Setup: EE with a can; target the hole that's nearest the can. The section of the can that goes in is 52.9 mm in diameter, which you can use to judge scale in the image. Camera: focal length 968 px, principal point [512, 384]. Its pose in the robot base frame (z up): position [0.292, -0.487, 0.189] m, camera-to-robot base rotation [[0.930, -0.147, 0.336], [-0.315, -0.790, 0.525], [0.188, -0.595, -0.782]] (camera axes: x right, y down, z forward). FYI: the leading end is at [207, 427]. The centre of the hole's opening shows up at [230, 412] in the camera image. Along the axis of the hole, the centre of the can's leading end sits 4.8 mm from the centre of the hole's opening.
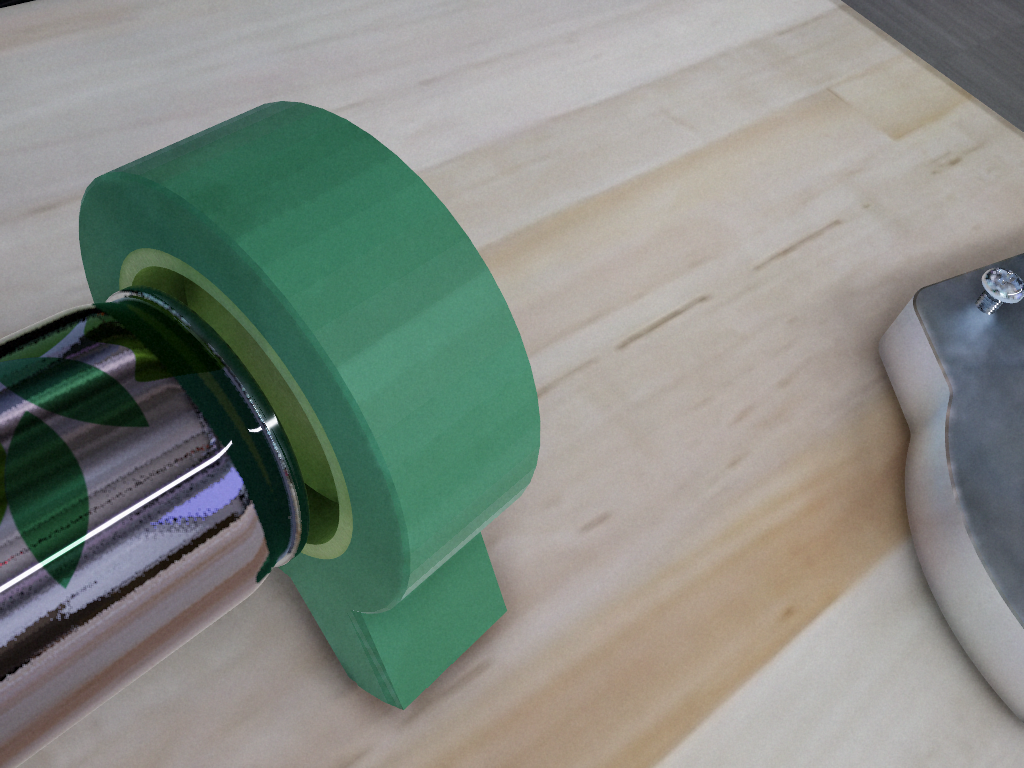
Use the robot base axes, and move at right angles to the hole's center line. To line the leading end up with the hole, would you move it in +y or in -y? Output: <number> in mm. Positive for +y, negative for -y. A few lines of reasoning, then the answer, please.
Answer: Move down in the image ≈ 0.0 mm, along [0.42, -0.76, -0.50]
Move away from the camera ≈ 0.2 mm, along [-0.24, 0.44, -0.87]
y: 0.0 × -0.76 + 0.2 × 0.44 = 0.1 mm
Final answer: 0.1

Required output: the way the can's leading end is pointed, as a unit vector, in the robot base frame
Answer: [0.87, 0.48, -0.08]

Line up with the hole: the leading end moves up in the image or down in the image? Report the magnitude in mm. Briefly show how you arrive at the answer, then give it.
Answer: Leading end at [207, 427], hole at [230, 412]
Gap along the axis ≈ 4.8 mm
Pushed straight in, it lands at [231, 412]
Its miss has a component of 0.3 px down in the image
Scale that way ≈ 6.02 px/mm
Offset = 0.3 / 6.02 = 0.0 mm
Final answer: 0.0 mm

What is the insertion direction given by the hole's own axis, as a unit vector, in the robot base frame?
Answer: [0.88, 0.48, 0.00]

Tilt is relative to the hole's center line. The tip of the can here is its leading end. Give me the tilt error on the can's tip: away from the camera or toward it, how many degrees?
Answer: Away from the camera, 4°

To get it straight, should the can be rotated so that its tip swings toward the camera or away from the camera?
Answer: Toward the camera

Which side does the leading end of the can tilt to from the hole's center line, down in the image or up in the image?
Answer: Down

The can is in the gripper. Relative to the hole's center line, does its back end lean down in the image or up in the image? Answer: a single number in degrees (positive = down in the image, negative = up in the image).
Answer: -2

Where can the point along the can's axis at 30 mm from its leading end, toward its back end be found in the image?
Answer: [35, 528]

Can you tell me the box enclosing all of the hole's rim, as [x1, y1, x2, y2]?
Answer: [130, 266, 338, 544]

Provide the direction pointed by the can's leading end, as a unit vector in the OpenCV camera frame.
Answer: [0.64, -0.46, 0.61]

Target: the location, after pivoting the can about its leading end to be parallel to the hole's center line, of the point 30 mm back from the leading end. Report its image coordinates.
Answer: [37, 536]
